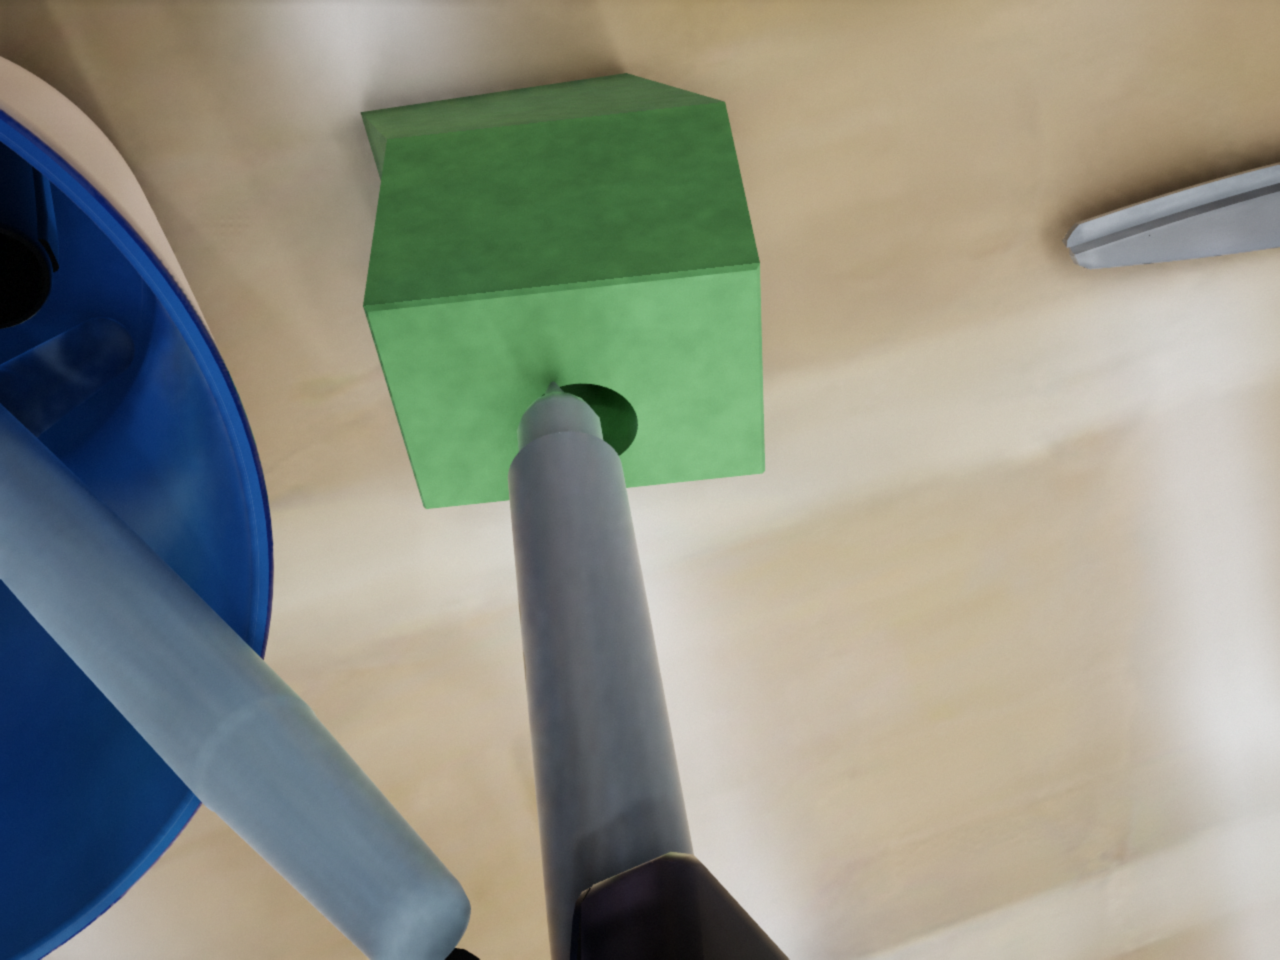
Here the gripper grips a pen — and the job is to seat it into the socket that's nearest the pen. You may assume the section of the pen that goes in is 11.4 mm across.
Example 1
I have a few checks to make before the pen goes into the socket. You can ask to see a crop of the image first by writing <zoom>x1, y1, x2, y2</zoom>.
<zoom>280, 220, 770, 710</zoom>
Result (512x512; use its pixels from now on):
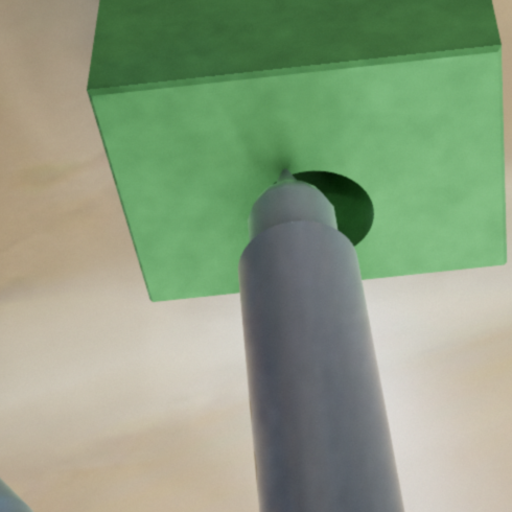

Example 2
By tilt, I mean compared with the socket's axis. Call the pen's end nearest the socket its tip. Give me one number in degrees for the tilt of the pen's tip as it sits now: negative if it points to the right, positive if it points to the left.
+4.0°

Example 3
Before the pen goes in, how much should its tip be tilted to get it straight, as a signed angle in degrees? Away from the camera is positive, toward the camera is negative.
-3.8°

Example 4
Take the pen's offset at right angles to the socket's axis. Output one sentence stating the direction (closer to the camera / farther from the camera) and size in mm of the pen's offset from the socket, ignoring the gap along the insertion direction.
The pen is 6.5 mm closer to the camera.

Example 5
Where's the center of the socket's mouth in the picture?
(314, 216)

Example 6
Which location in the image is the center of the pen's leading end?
(285, 171)

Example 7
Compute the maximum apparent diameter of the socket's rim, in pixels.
119 px

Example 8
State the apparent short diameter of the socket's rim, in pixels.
87 px

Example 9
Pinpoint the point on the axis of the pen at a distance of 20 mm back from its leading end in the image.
(303, 302)

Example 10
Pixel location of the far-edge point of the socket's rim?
(315, 258)

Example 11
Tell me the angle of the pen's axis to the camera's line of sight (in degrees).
37.1°

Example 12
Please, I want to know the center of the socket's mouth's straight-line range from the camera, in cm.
14.4 cm

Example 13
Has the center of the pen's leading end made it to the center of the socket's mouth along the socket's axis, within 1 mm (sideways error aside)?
yes

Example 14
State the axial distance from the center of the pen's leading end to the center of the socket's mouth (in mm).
0.2 mm

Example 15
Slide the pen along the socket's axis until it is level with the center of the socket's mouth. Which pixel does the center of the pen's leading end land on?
(285, 170)

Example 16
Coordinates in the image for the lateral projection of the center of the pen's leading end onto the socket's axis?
(314, 217)

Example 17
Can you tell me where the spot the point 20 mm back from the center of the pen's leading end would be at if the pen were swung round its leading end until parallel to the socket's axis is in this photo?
(288, 313)
